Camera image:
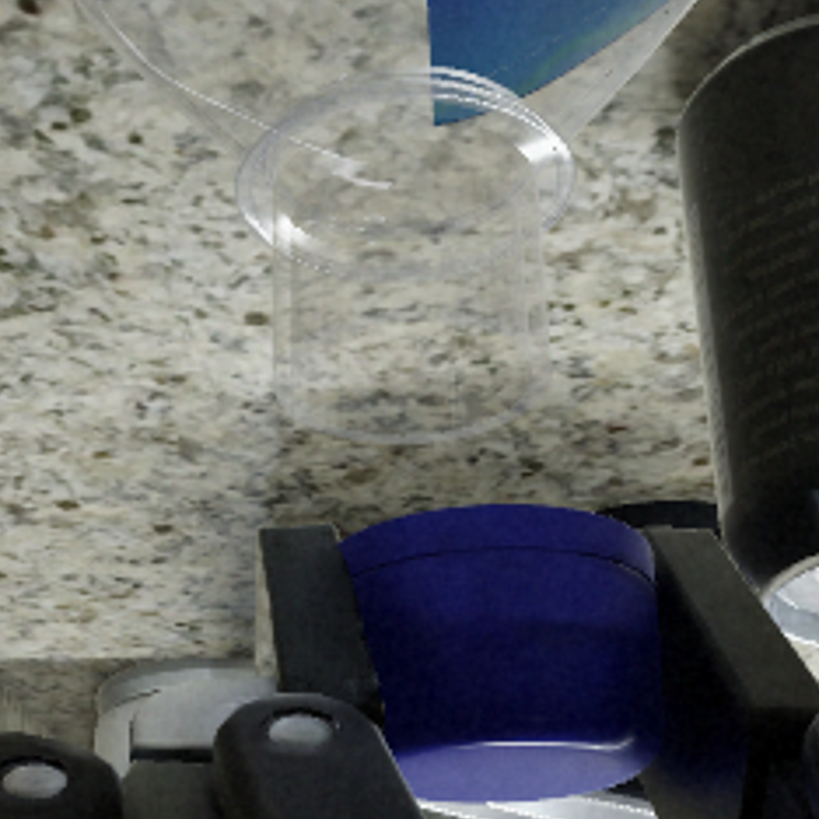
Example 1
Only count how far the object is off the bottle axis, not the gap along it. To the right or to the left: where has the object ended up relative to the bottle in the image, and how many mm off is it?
To the right, 5.8 mm
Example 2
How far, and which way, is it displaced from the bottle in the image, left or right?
5.8 mm right
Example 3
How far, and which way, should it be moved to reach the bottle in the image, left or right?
5.8 mm left
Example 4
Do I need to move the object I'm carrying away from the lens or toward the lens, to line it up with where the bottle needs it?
I need to move it toward the lens.
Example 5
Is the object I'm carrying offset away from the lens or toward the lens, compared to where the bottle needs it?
It's offset away from the lens.
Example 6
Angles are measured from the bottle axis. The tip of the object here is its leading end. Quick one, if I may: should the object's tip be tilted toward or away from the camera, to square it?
Away
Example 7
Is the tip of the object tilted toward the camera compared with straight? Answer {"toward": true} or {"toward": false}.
{"toward": true}
